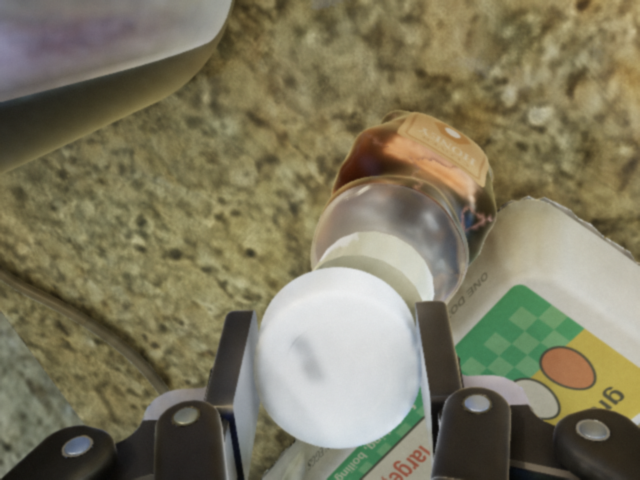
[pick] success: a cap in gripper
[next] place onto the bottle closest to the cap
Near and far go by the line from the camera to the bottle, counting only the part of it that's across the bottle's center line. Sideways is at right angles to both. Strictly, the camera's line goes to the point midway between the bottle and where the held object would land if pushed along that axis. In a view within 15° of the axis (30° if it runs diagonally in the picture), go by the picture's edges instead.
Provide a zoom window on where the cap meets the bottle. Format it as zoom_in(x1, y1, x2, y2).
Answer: zoom_in(210, 170, 450, 410)
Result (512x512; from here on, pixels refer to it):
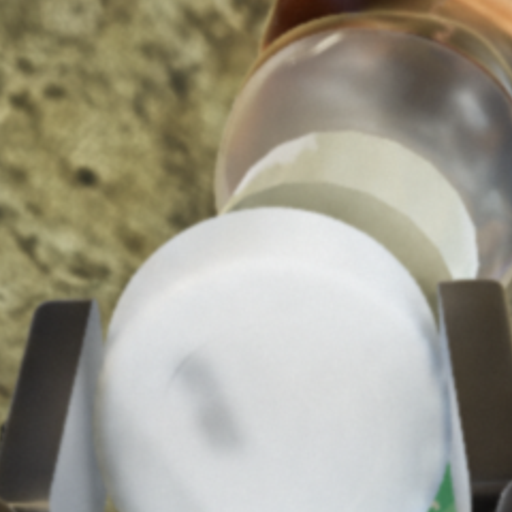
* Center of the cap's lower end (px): [272, 370]
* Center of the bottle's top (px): [324, 305]
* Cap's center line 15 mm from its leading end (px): [271, 419]
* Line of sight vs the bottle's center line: 33°
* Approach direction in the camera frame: [0.28, -0.39, 0.87]
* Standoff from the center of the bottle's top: 13.7 mm
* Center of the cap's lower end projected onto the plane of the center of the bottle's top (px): [299, 314]
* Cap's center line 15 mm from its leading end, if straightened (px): [238, 442]
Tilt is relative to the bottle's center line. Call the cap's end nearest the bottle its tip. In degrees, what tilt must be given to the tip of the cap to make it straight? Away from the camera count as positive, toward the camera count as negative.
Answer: -17°
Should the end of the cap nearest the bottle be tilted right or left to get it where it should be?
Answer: right
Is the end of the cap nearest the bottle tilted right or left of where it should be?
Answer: left
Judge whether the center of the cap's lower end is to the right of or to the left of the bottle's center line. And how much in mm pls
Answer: Left, 2.4 mm
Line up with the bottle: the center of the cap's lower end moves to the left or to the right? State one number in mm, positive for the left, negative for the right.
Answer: -2.4
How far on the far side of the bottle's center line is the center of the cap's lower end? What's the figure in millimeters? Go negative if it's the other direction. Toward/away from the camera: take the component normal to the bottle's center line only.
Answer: 2.8
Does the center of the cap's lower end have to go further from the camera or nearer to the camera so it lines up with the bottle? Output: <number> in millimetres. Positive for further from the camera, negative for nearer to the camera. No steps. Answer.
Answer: -2.8
